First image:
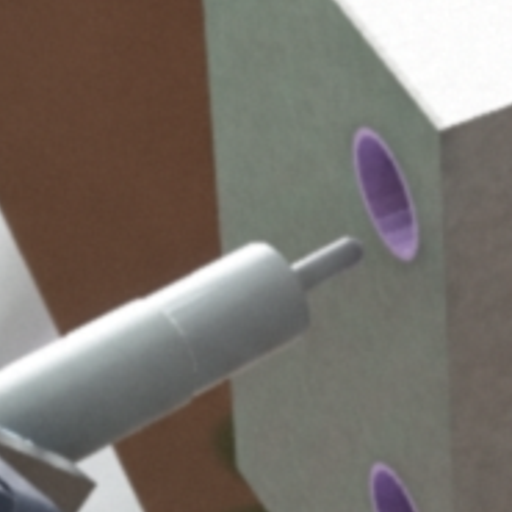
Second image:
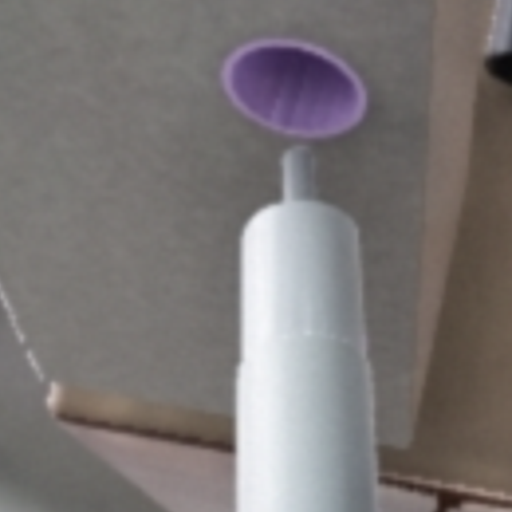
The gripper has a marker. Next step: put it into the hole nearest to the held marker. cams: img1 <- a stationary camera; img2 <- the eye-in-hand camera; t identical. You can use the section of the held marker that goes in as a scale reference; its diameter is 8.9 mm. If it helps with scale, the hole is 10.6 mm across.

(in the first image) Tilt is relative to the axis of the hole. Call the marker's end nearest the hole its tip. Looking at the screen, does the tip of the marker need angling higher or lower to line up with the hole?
Lower
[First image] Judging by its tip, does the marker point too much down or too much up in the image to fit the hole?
up
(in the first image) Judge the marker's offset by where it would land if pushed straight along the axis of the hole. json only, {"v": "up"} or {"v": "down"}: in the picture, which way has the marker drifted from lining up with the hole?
{"v": "down"}
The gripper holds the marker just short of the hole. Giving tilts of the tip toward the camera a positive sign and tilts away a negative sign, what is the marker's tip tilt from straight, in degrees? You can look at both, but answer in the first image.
-14°
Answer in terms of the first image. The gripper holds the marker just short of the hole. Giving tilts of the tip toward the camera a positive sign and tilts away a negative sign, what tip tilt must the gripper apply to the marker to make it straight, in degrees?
+14°
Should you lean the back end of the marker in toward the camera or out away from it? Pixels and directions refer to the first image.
away
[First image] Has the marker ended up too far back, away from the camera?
Yes
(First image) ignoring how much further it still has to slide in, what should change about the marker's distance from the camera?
make it closer
